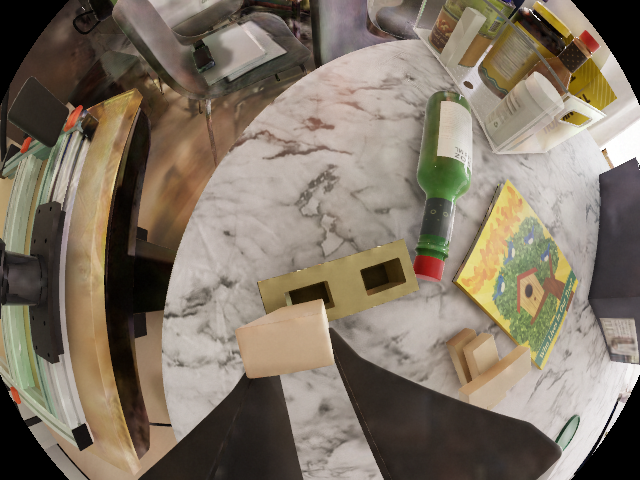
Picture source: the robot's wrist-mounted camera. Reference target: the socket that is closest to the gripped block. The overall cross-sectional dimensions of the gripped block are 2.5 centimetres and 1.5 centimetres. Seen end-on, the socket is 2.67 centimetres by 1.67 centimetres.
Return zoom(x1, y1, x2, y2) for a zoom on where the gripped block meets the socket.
zoom(240, 250, 360, 370)
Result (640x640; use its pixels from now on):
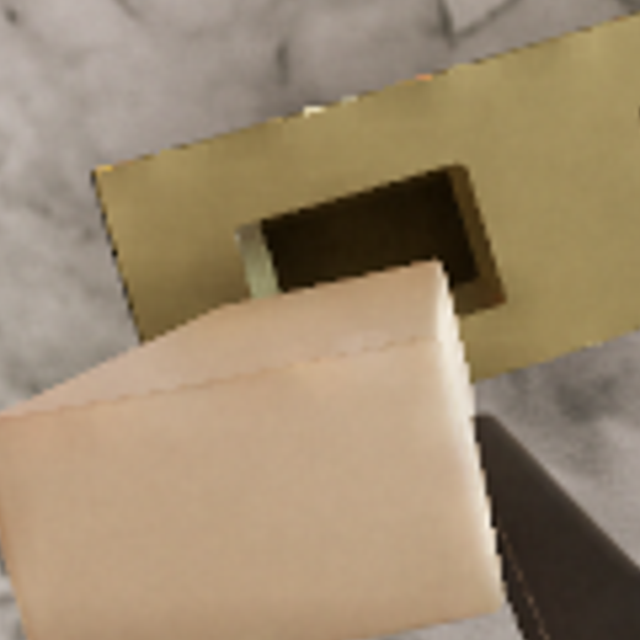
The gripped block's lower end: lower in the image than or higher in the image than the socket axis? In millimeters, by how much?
lower, 9.0 mm
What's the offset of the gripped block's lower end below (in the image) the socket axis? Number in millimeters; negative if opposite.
9.0
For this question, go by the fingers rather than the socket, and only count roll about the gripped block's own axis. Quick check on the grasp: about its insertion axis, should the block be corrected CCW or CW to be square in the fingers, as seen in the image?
CCW
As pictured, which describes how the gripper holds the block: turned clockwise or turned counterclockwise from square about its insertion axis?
It's held turned clockwise from square.
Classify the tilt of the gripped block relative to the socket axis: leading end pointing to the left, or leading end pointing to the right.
right
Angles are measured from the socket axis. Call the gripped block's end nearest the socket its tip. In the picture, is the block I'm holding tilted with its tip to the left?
No
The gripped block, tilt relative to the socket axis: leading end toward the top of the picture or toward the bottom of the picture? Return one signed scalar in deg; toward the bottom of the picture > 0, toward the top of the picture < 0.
1
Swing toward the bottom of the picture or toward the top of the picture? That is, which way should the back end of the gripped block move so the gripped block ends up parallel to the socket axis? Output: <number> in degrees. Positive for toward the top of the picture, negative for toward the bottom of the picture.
-1
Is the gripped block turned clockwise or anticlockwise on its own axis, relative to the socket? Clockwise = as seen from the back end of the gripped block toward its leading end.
clockwise
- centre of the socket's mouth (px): (370, 267)
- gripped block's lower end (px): (342, 350)
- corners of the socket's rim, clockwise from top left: (232, 227), (465, 160), (508, 303), (275, 371)
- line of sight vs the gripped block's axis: 8°
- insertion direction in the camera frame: [-0.05, 0.17, 0.98]
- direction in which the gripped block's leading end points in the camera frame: [0.01, 0.19, 0.98]
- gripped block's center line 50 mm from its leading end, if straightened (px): (331, 450)
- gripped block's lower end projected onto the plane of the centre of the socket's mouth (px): (343, 347)
